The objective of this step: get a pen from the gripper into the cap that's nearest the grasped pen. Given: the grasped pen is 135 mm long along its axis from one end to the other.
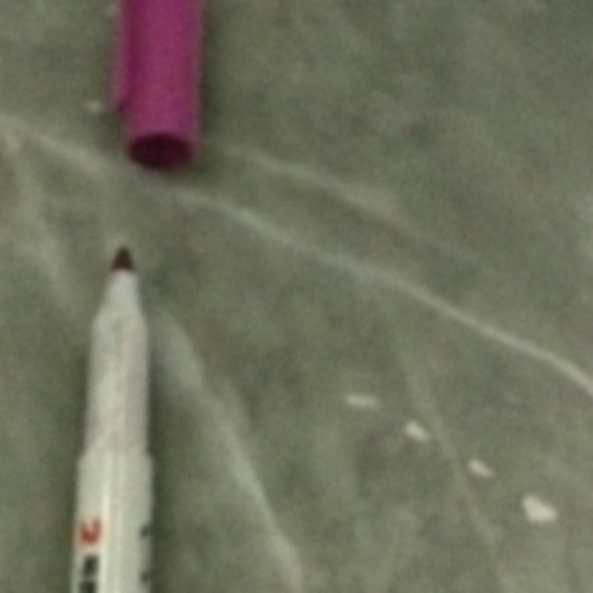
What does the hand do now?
Move the pen 5 mm right. Then slide it straight in.
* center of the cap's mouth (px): (160, 151)
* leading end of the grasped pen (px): (123, 246)
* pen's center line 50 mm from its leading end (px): (111, 562)
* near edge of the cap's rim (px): (161, 134)
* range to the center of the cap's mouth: 18.5 cm
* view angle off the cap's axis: 53 deg
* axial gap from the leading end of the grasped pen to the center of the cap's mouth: 17 mm
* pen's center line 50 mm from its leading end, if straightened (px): (110, 563)
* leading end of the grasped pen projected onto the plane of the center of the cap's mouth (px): (127, 156)
